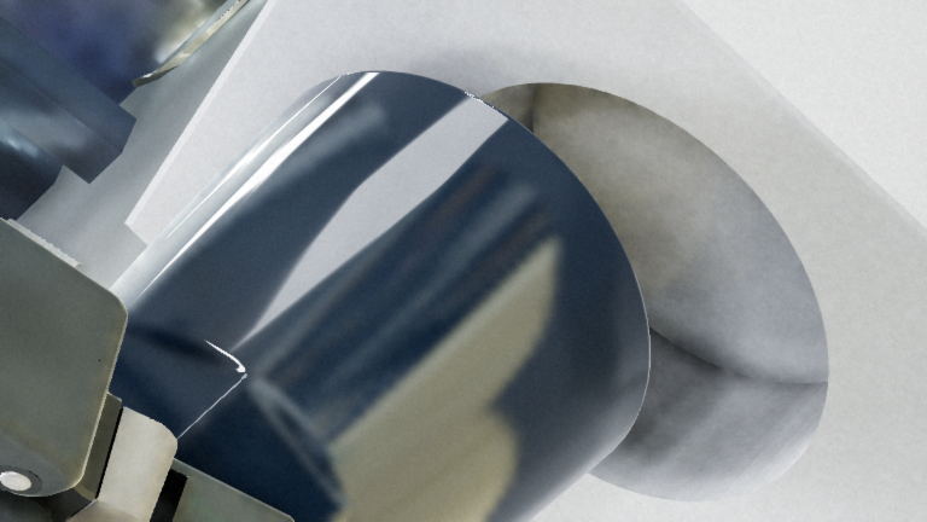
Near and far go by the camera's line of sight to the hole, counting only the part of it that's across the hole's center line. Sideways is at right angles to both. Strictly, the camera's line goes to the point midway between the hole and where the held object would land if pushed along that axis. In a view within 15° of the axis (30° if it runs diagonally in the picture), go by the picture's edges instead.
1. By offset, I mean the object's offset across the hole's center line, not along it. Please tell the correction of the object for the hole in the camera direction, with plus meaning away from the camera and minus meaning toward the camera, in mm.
-12 mm
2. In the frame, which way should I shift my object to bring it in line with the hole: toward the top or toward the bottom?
bottom
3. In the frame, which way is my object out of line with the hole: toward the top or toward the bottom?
top
